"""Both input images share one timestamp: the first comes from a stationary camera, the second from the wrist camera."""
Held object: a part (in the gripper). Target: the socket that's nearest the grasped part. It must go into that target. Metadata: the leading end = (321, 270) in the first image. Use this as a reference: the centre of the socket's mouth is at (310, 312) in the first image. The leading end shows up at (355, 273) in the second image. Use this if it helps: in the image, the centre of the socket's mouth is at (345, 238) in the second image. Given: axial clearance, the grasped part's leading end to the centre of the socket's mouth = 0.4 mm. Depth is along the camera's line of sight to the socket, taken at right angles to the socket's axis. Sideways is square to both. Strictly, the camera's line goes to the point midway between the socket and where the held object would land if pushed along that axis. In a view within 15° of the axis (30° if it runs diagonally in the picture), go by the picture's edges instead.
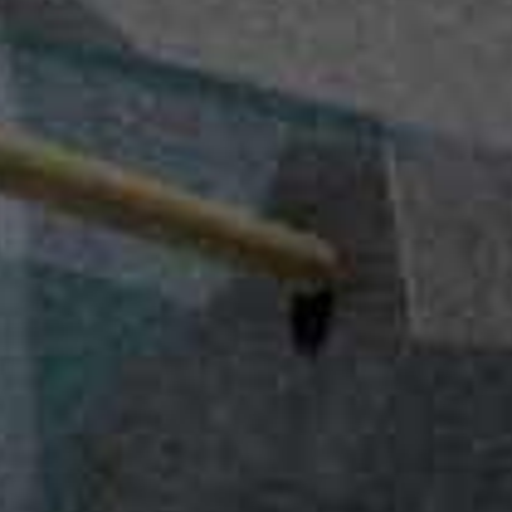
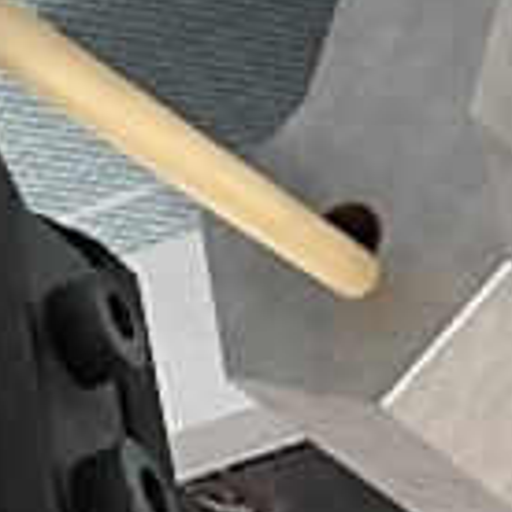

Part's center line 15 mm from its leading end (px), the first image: (172, 219)
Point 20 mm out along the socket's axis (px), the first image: (98, 291)
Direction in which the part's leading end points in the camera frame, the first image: [0.81, 0.26, 0.53]
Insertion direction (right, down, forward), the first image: [0.86, 0.07, 0.50]
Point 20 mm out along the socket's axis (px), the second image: (239, 149)
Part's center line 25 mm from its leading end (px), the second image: (247, 199)
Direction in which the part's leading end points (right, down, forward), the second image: [0.50, 0.44, 0.75]
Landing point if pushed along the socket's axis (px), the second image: (357, 275)
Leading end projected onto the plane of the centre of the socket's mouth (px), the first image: (325, 271)

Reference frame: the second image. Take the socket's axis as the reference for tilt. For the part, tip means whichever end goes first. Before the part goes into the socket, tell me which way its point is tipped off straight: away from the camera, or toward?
Away

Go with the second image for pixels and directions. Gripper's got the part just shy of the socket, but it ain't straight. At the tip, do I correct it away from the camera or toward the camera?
Toward

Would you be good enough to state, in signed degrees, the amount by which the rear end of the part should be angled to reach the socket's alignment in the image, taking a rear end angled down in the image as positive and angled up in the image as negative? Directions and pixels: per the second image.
-2°

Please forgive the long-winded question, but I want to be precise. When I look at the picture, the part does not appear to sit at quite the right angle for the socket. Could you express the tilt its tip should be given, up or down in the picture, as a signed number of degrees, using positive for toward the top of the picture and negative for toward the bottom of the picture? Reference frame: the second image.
-2°

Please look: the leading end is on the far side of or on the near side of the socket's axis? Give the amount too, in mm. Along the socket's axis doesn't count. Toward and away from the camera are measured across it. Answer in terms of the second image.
3.7 mm to the near side

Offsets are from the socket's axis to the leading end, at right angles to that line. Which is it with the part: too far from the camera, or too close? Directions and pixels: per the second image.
Too close to the camera, 3.7 mm.
